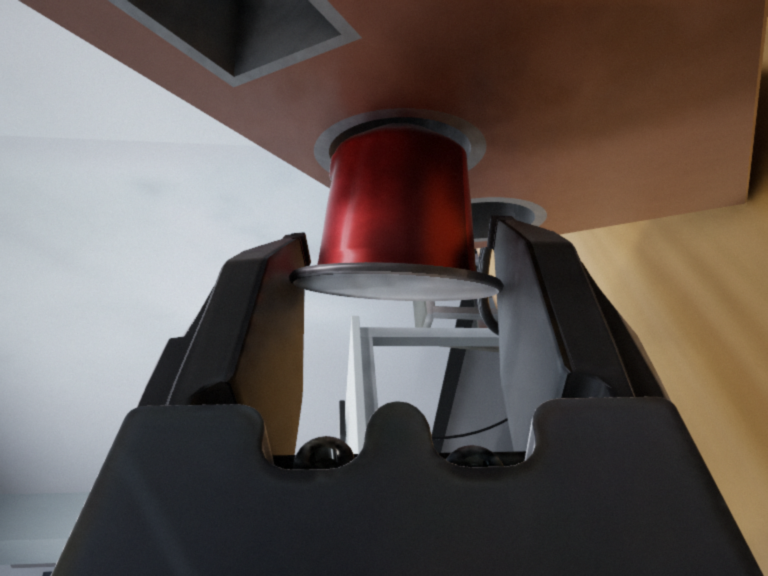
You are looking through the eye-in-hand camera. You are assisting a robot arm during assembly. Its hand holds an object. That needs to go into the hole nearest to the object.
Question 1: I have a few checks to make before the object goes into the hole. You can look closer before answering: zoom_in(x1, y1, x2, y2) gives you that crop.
zoom_in(210, 0, 580, 370)
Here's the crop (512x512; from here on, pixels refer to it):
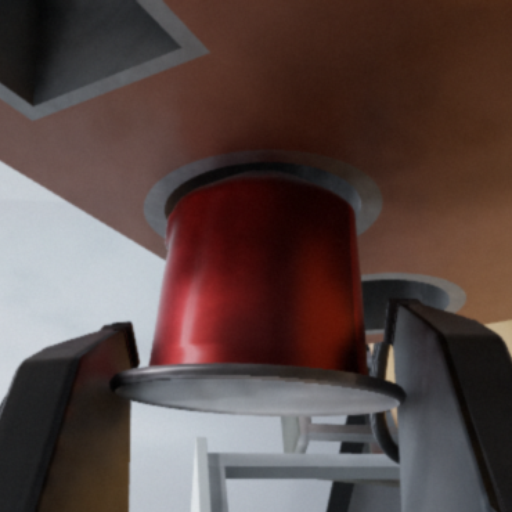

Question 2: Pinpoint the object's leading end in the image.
(266, 187)

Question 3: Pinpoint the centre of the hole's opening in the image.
(262, 212)

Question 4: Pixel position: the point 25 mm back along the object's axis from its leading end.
(257, 376)

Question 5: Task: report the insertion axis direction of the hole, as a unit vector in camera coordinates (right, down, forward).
[-0.01, -0.97, 0.24]

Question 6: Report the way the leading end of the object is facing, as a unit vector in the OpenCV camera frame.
[0.05, -0.99, 0.13]

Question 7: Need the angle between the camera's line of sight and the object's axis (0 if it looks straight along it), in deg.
68°

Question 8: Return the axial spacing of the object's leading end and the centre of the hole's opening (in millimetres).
1.8 mm

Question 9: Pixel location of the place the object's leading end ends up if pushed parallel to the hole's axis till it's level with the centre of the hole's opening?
(265, 174)

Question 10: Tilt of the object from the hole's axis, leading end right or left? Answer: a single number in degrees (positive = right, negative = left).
4

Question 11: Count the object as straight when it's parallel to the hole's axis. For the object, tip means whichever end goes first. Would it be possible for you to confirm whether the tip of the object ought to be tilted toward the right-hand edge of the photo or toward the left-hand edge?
It ought to be tilted toward the left-hand edge.

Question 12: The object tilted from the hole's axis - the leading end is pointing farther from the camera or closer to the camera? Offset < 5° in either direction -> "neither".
Closer

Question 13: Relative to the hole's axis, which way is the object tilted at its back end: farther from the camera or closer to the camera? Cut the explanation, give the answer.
Farther

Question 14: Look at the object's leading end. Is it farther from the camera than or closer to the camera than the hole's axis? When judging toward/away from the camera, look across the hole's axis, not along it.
Closer

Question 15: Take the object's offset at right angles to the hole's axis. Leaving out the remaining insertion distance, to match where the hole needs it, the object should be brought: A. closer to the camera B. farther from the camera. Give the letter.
B
